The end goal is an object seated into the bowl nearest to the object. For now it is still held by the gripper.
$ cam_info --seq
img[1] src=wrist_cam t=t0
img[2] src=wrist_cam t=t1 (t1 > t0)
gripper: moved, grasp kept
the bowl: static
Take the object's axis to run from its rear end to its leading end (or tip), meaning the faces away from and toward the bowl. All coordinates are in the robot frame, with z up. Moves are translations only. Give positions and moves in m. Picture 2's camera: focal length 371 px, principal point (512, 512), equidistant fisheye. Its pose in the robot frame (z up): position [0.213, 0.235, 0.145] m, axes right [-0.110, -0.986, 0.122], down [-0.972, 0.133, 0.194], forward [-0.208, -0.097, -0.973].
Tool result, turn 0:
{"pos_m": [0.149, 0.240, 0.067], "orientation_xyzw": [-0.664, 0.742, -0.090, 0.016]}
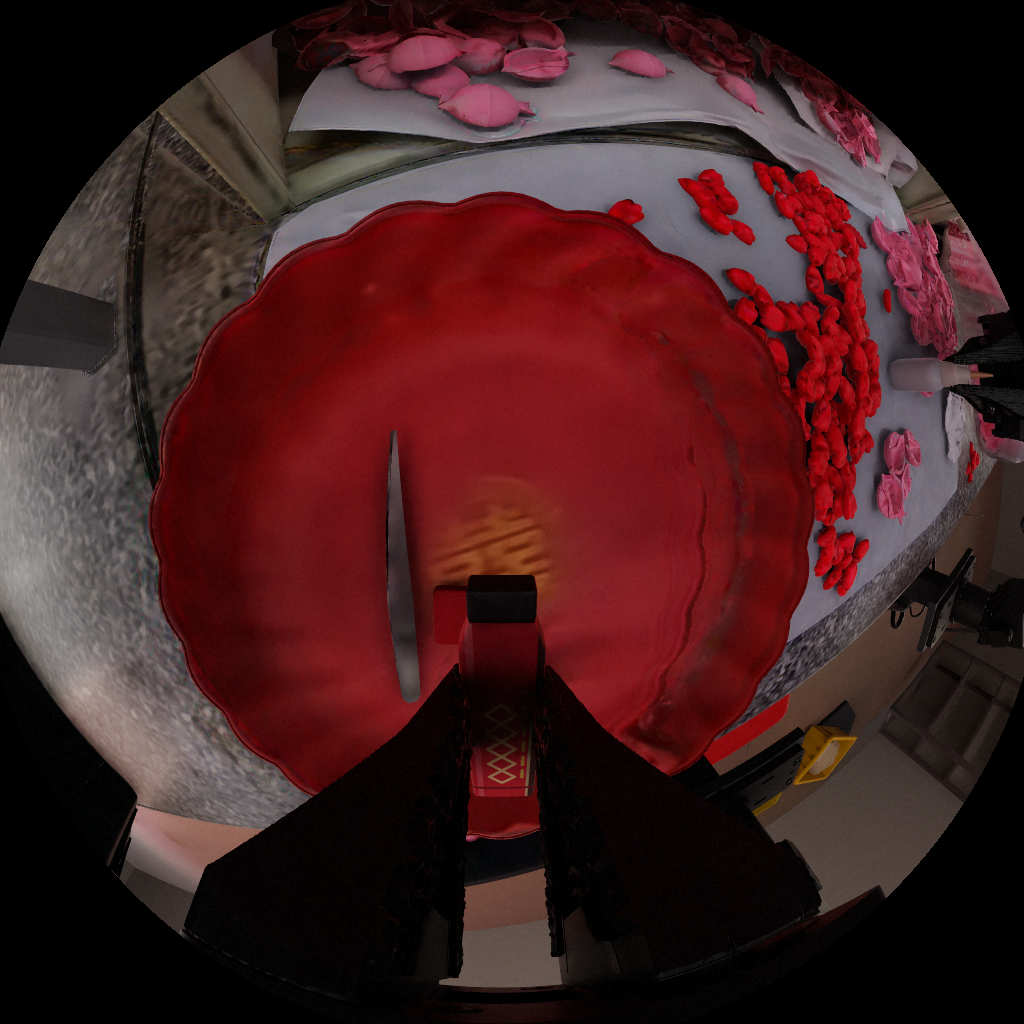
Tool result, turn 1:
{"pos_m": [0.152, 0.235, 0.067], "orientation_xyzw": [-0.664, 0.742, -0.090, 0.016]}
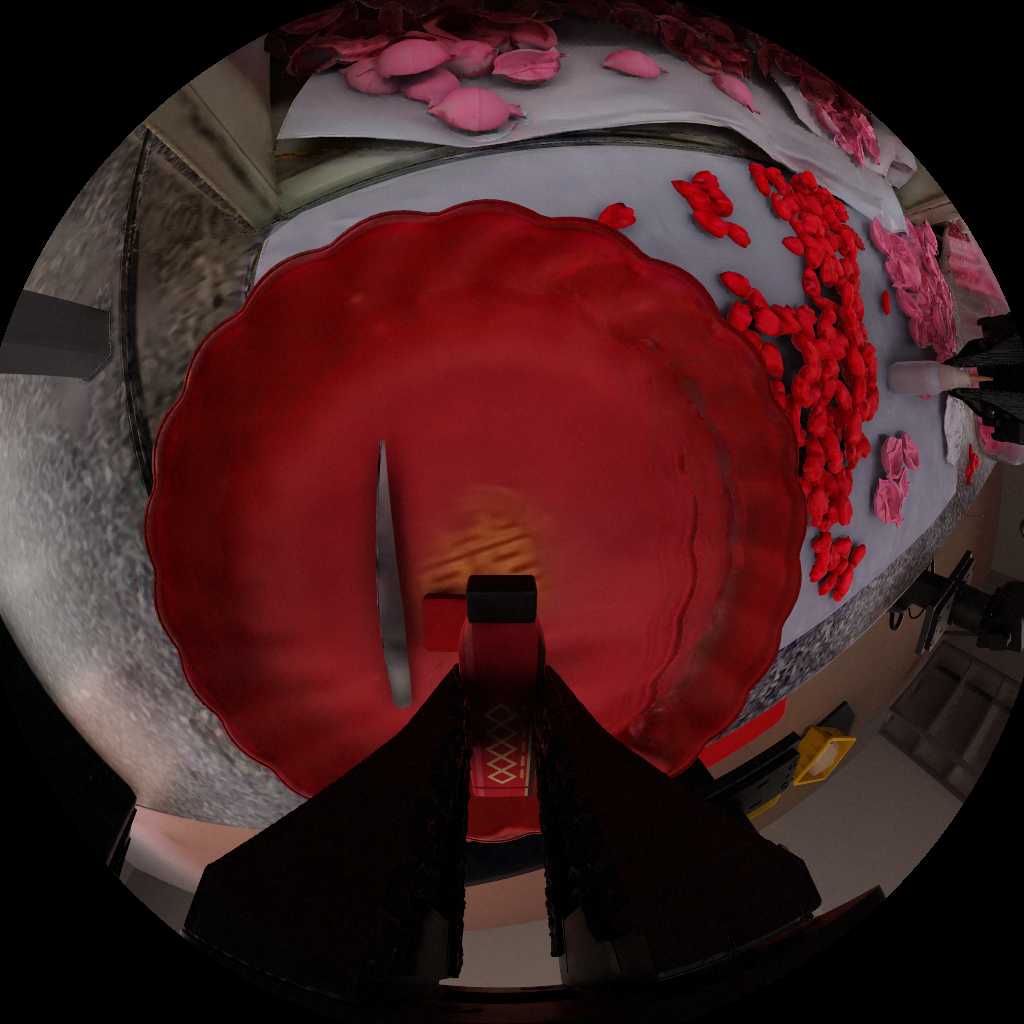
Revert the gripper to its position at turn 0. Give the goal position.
[0.149, 0.240, 0.067]
